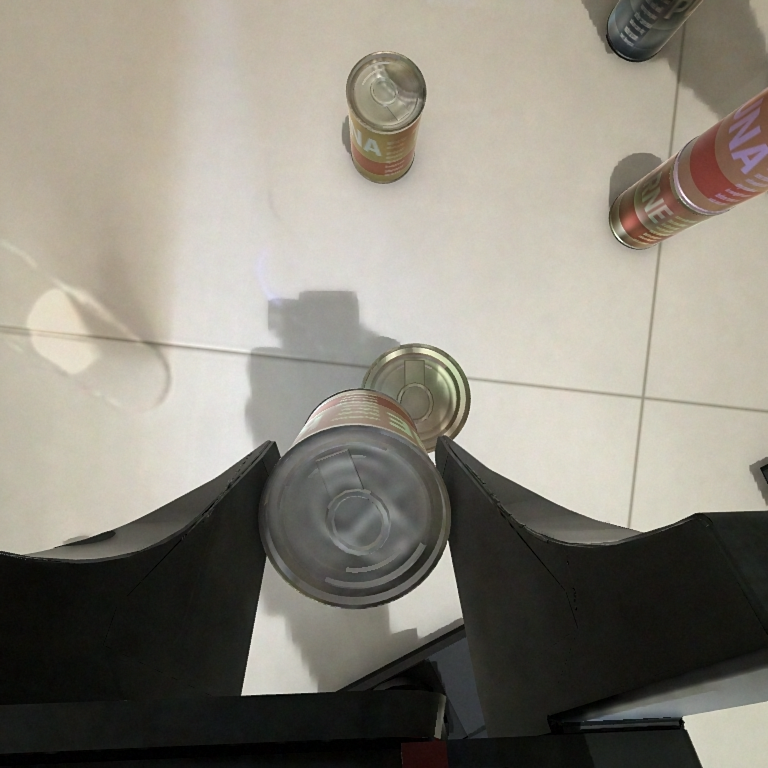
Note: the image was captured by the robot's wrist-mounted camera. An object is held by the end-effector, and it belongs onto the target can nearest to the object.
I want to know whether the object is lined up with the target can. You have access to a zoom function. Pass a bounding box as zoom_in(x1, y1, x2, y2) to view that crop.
zoom_in(120, 220, 540, 640)
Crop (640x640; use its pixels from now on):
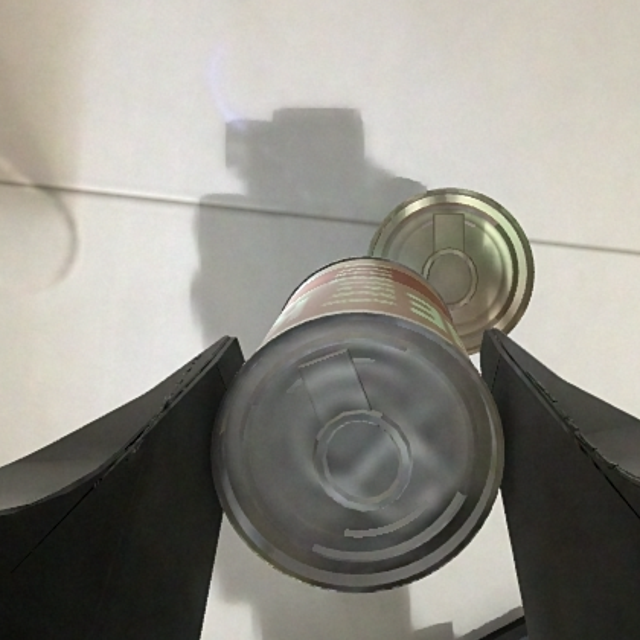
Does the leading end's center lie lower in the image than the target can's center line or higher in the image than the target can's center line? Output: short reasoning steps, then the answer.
Leading end at (365, 344), target can at (450, 272)
Gap along the axis ≈ 9.8 mm
Pushed straight on, it lands at (366, 339)
Its miss has a component of 66.7 px down in the image
Scale that way ≈ 3.19 px/mm
Offset = 66.7 / 3.19 = 20.9 mm
Final answer: lower
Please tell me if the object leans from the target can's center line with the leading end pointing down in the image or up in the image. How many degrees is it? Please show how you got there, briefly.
Leading end at (365, 344)
50 mm back along its center line: (361, 400)
If it were straight, that would be at (362, 376)
The difference has a component of 24.3 px down in the image
At about 4.43 px/mm, that's 24.3 / 4.43 = 5.5 mm
Its tail end leans asin(5.5 / 50) = 6° that way, so its leading end points up in the image
Final answer: up, 6°
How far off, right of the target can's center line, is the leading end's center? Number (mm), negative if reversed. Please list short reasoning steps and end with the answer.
Leading end at (365, 344), target can at (450, 272)
Gap along the axis ≈ 9.8 mm
Pushed straight on, it lands at (366, 339)
Its miss has a component of 84.0 px left
Scale that way ≈ 3.19 px/mm
Offset = 84.0 / 3.19 = 26.3 mm
Final answer: -26.3
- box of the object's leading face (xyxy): [276, 255, 455, 430]
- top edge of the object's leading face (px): (365, 255)
